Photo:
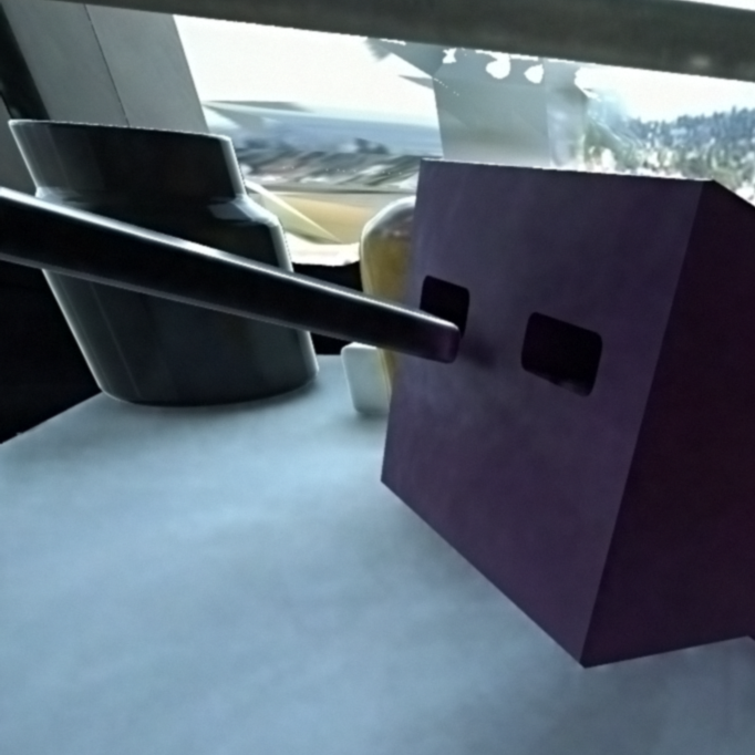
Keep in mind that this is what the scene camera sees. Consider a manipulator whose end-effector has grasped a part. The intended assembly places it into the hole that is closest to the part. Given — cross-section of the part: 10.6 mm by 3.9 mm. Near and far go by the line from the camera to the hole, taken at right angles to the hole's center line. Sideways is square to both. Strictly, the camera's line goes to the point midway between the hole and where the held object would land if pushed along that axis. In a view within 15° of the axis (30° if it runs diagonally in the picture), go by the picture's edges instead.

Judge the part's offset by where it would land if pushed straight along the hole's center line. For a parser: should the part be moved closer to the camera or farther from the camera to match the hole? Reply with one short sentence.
It should be moved farther from the camera.

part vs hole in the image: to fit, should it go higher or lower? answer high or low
high
